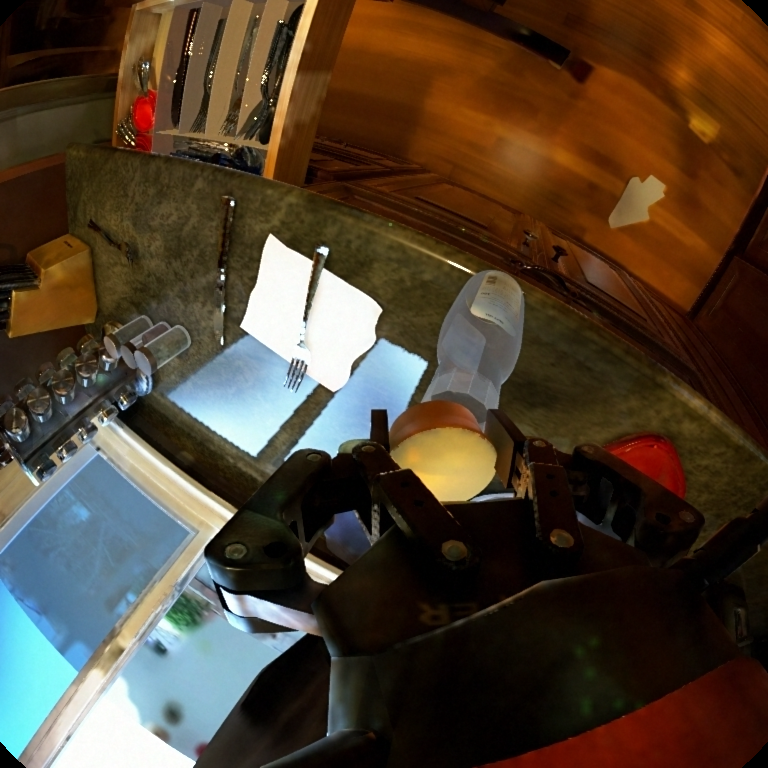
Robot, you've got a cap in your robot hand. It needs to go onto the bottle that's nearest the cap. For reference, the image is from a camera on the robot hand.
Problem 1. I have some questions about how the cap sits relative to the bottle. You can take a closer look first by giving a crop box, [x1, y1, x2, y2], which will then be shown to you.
[370, 320, 580, 530]
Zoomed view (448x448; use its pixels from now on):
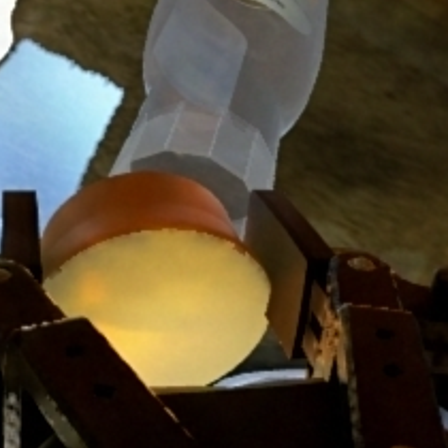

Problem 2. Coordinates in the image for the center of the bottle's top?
(183, 216)

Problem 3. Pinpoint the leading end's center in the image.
(136, 251)

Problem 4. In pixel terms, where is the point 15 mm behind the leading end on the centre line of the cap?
(145, 296)

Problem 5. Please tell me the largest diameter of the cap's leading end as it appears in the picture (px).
195

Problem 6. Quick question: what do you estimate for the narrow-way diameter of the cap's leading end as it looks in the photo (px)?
146

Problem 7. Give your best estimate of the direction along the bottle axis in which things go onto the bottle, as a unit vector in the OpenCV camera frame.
[0.36, -0.54, 0.76]

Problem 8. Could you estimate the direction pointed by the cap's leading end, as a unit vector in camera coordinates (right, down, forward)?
[-0.02, -0.53, 0.85]

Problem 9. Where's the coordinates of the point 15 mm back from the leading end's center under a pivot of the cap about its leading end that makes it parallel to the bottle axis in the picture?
(118, 296)

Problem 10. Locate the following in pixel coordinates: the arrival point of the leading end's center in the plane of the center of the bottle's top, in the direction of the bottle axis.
(152, 213)

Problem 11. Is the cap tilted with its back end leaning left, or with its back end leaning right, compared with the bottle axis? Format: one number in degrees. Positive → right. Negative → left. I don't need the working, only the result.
+21.6

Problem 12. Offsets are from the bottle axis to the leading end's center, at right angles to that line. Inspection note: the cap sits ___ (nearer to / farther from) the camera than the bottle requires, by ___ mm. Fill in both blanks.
Farther from, 3 mm

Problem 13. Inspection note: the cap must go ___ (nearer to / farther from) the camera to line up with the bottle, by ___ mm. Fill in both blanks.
Nearer to, 3 mm

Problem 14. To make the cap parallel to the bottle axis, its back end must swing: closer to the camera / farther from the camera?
Farther

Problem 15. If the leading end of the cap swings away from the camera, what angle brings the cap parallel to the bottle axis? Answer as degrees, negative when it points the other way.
-6.7

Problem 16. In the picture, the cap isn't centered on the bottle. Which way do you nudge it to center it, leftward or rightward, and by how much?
Rightward, 7 mm

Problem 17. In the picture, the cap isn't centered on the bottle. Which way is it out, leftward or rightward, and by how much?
Leftward, 7 mm
